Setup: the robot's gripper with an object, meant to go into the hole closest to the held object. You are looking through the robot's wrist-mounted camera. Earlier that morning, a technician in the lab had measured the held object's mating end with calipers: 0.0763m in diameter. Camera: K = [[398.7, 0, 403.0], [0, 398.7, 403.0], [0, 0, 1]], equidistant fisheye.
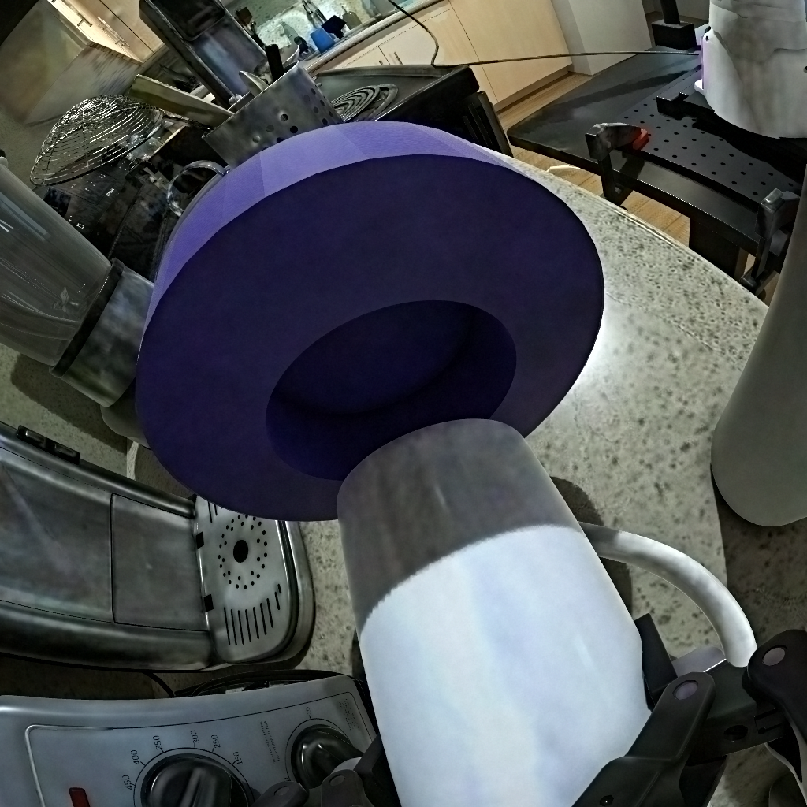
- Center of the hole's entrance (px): (399, 409)
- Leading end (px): (431, 477)
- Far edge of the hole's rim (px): (422, 463)
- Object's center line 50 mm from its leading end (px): (480, 606)
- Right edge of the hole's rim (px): (516, 359)
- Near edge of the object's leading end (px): (411, 428)
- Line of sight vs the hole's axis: 55°
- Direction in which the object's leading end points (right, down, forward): [-0.28, -0.74, 0.62]
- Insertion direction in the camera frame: [-0.33, -0.75, 0.58]
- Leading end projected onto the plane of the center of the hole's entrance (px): (423, 457)

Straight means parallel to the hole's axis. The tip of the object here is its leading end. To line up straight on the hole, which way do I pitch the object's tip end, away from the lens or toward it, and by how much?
Toward the lens, 3°

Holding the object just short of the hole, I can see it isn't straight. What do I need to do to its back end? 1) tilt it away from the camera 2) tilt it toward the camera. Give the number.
1

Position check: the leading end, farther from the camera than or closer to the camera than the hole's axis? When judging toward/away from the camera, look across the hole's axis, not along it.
Farther

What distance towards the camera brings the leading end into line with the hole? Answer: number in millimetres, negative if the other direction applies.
+34.9

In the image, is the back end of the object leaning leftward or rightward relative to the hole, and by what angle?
Leftward, 2°

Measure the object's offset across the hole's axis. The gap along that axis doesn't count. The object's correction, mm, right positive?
-1.1 mm

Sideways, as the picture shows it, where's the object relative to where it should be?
Too far right
